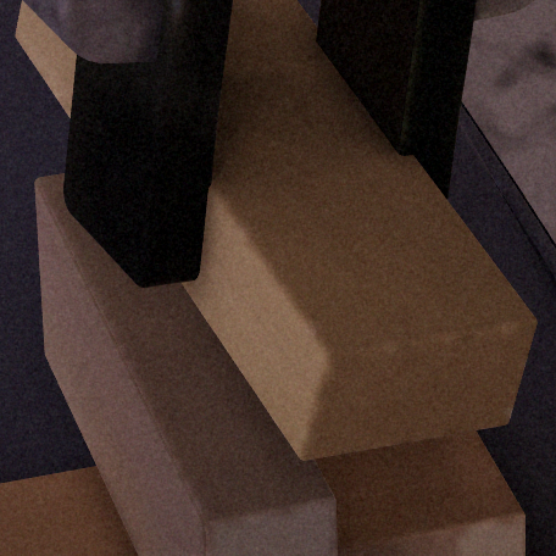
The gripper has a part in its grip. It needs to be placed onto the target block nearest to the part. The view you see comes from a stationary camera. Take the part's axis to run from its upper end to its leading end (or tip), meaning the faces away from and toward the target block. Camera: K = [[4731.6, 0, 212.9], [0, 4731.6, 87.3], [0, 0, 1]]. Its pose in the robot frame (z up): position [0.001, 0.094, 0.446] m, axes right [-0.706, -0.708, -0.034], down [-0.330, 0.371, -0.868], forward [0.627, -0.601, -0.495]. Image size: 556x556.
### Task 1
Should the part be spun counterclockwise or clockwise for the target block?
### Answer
Clockwise
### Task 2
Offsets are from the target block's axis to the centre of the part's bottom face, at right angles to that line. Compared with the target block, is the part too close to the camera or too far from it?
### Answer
Too close
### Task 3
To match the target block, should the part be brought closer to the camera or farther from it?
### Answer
Farther
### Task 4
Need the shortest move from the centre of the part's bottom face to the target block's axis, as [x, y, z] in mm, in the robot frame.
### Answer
[7.7, 4.8, 0.0]
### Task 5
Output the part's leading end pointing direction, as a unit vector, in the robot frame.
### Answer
[0.23, 0.08, -0.97]
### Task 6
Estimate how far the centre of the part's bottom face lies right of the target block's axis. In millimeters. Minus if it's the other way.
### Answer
8.8
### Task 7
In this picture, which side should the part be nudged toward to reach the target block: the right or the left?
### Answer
It should be nudged toward the left.
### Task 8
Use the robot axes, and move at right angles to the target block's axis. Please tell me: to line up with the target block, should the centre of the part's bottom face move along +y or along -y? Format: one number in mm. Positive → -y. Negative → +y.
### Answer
-4.8
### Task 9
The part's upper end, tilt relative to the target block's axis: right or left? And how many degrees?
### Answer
Right, 12°
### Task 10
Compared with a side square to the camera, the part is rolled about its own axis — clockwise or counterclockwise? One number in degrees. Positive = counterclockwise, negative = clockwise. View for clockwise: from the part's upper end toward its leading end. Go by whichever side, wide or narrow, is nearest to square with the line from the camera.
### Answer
34
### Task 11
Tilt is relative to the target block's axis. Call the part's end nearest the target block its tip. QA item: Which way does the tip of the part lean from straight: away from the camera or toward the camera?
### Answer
The tip leans 7° away from the camera.
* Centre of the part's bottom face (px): (251, 224)
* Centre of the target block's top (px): (176, 327)
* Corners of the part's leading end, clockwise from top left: (12, 37), (208, 12), (510, 427), (300, 464)
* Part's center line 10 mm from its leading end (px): (268, 152)
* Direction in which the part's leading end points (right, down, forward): [-0.18, 0.80, 0.58]
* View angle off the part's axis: 53°
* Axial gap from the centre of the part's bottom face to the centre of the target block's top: 14.4 mm
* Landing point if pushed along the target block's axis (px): (255, 335)
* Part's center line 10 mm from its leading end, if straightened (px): (248, 146)
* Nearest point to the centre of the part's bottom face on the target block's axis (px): (171, 216)
